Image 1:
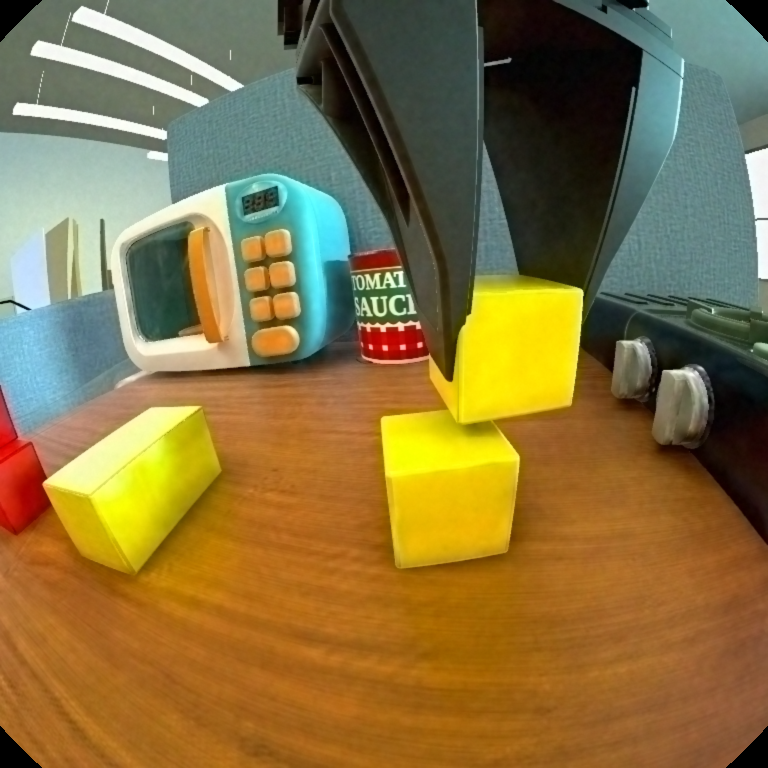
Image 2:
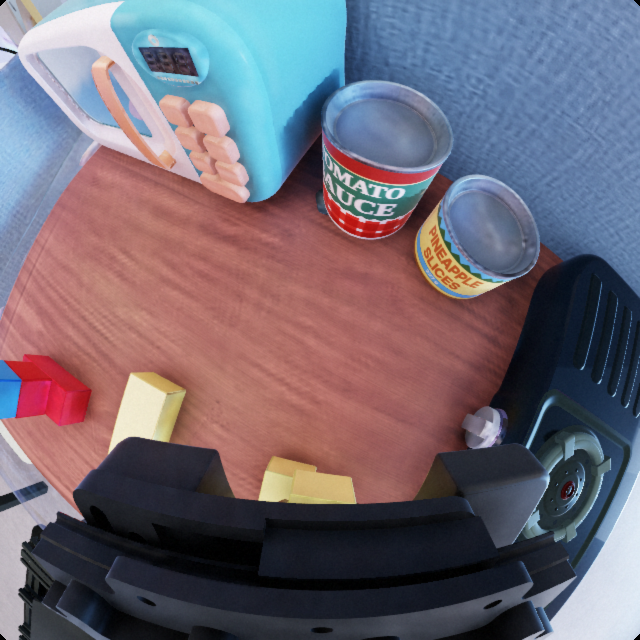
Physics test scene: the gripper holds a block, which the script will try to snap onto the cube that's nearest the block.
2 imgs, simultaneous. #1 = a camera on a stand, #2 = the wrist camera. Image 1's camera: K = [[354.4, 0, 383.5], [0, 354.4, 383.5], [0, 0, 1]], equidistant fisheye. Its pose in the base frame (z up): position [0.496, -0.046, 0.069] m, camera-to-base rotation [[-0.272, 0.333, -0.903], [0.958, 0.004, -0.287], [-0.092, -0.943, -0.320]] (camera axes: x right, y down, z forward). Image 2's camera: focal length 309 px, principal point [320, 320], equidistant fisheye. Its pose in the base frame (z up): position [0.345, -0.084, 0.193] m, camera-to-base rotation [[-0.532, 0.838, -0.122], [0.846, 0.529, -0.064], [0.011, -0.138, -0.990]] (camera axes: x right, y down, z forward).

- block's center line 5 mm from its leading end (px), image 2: [318, 499]
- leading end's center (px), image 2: [318, 495]
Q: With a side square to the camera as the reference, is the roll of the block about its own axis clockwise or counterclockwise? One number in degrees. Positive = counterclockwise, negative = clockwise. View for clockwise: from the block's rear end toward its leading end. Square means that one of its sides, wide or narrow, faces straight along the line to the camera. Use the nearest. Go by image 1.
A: 25
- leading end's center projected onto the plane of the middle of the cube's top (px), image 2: [318, 491]
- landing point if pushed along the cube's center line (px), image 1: [495, 410]
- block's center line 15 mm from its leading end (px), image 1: [498, 337]
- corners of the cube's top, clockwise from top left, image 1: [379, 415], [481, 404], [522, 456], [384, 475]
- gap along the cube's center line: 5.3 mm
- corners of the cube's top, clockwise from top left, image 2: [264, 470], [316, 482], [304, 526], [254, 514]
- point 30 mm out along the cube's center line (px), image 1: [436, 307]
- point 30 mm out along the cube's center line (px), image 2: [278, 524]
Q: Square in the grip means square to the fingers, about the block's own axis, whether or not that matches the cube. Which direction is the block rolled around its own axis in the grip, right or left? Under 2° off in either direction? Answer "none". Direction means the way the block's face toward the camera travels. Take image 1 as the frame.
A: left
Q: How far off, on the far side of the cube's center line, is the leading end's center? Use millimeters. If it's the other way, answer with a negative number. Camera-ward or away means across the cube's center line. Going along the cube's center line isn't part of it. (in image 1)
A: 13.7
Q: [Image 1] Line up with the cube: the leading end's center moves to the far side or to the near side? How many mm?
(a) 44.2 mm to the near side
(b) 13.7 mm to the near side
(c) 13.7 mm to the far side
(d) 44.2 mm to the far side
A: b
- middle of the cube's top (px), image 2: [284, 499]
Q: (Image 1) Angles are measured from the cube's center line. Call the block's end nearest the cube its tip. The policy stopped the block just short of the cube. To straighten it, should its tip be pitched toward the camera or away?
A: Its tip should be pitched toward the camera.
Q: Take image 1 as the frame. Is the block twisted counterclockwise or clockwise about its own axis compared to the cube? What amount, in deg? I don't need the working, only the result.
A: counterclockwise, 4°
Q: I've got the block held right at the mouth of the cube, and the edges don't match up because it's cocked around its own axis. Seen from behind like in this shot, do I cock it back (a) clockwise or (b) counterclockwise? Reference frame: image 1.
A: a
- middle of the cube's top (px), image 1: [442, 433]
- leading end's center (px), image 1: [496, 392]
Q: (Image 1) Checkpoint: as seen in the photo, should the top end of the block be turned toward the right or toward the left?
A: left
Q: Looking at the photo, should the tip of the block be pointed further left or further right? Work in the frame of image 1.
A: It should be pointed further right.
